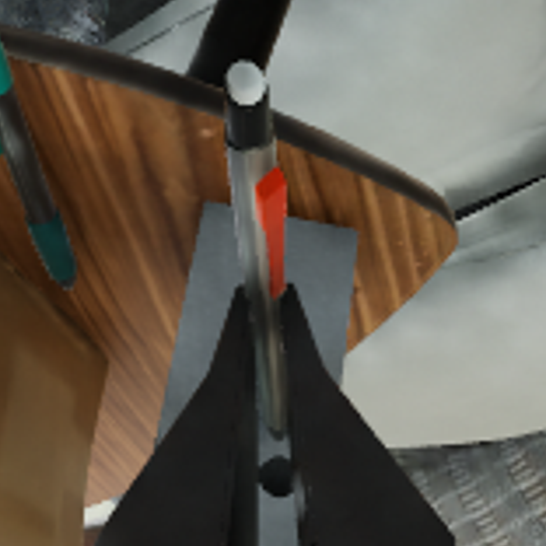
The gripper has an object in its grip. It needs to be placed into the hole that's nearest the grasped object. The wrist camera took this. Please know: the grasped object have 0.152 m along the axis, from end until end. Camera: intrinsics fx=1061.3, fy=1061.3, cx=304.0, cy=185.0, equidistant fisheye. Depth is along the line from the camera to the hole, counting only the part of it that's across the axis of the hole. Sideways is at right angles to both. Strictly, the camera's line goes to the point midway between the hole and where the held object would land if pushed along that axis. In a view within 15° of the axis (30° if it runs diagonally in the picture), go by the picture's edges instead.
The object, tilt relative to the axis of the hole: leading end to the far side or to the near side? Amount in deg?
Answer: Far side, 5.0°

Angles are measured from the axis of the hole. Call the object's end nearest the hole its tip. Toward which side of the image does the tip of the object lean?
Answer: Right

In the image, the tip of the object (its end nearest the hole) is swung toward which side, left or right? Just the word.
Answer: right

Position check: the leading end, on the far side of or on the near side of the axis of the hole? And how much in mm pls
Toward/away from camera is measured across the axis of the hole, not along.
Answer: Far side, 7.6 mm

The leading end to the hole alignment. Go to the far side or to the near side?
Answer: Near side

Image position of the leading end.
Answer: (279, 439)

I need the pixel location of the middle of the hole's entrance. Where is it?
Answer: (279, 476)

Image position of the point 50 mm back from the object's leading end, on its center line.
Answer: (272, 364)

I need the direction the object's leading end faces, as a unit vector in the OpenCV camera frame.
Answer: [0.01, 0.56, 0.83]

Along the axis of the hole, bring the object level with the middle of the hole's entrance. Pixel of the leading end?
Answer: (276, 448)

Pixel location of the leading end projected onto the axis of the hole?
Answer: (283, 468)
